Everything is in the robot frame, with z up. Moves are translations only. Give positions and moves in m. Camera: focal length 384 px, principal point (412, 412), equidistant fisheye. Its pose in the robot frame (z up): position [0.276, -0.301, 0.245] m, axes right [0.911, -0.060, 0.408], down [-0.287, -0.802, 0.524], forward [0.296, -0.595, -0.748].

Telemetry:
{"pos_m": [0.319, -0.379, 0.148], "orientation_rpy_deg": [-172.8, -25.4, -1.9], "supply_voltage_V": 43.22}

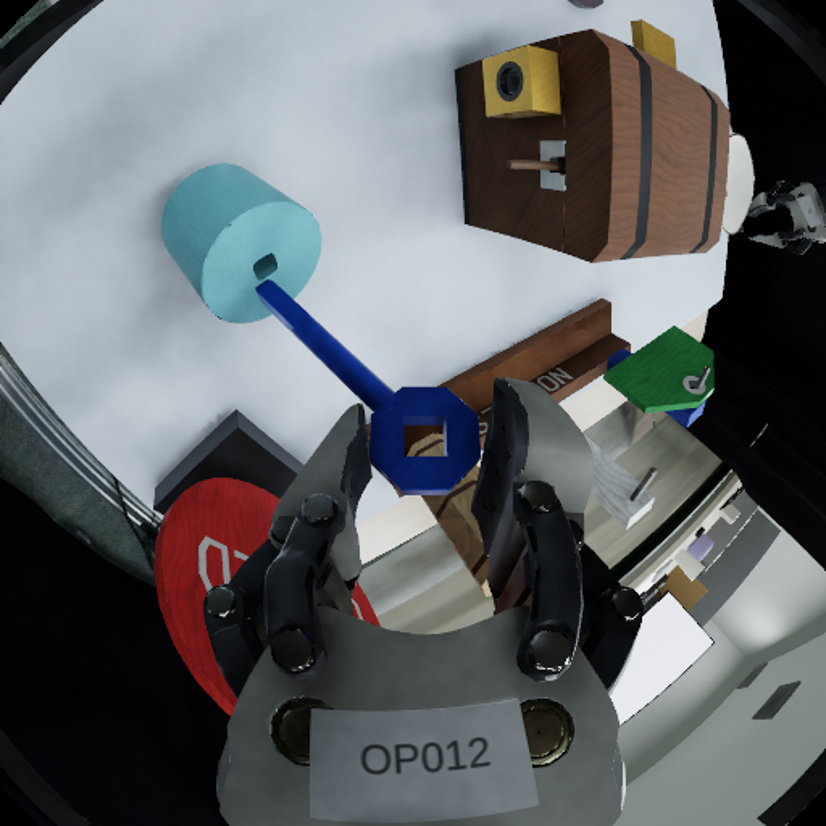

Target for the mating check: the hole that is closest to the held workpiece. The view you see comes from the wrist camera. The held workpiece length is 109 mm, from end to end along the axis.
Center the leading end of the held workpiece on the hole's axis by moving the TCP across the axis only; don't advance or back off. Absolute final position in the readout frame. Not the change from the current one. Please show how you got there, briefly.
Now at [0.319, -0.379, 0.148]
Move by [0.006, 0.003, -0.001]
x: 0.319 + 0.006 = 0.325
y: -0.379 + 0.003 = -0.376
z: 0.148 - 0.001 = 0.147
Final answer: [0.325, -0.376, 0.147]

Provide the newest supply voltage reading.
43.22 V
